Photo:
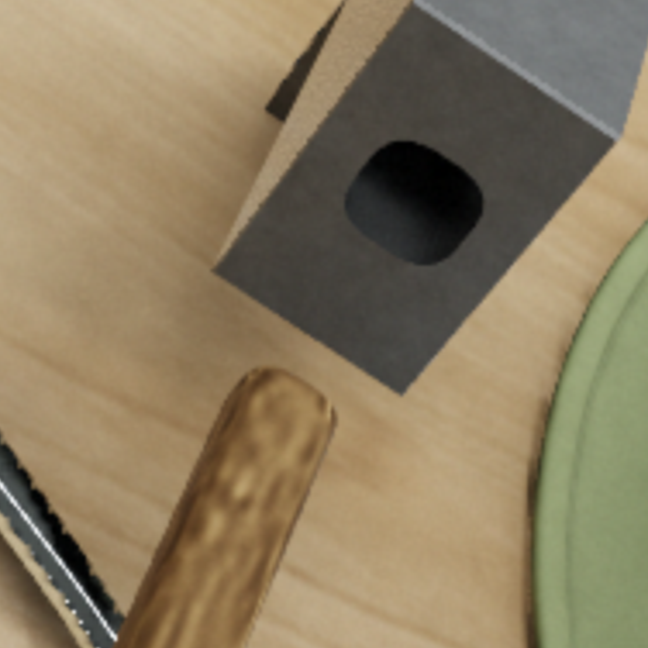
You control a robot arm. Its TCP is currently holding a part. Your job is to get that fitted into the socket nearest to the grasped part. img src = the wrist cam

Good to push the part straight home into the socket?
No. Shift the part 3.1 mm right and 3.3 mm to the near side. Then guide it straight in.
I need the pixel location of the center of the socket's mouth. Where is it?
x=413, y=203
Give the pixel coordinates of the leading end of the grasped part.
x=281, y=412
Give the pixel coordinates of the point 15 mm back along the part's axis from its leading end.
x=224, y=541
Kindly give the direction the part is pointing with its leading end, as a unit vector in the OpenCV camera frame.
[0.27, -0.57, 0.77]
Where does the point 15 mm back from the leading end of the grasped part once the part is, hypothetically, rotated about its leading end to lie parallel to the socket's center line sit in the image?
x=225, y=543
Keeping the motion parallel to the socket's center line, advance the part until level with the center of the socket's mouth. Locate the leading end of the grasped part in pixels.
x=361, y=222
